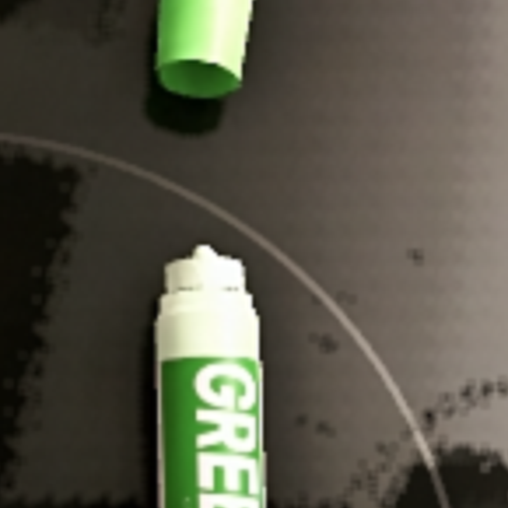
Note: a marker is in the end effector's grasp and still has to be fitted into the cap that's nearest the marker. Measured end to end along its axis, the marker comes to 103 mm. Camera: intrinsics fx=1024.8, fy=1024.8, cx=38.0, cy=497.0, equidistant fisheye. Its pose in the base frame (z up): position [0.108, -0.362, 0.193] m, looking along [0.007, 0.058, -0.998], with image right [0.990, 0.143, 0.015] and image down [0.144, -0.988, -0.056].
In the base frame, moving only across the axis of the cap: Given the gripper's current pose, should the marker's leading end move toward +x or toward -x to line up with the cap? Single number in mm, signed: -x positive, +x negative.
4

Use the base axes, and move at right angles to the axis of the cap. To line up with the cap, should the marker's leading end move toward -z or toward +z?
-z

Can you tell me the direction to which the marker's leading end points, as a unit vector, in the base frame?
[-0.16, 0.99, 0.04]

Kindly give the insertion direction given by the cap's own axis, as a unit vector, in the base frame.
[0.00, 1.00, 0.00]

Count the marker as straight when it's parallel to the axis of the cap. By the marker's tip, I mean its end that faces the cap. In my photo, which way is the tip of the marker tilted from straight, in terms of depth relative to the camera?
Toward the camera

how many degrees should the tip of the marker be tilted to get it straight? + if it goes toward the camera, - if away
-3°

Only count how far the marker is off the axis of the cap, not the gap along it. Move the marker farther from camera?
Yes

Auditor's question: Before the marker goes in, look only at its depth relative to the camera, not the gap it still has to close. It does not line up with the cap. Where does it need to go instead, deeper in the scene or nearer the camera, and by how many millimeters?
Deeper in the scene, 3 mm

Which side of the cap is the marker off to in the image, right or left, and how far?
Right, 4 mm

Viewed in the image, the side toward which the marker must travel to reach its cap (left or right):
Left
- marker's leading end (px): (203, 246)
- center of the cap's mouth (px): (197, 79)
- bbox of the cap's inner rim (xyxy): [159, 61, 235, 96]
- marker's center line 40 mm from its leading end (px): (211, 473)
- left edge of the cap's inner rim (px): (159, 74)
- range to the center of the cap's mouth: 19.9 cm
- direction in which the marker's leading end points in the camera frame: [-0.02, -1.00, 0.02]
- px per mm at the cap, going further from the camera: 2.4
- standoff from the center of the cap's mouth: 35 mm
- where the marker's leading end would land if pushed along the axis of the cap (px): (221, 74)
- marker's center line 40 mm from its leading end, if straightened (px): (175, 470)
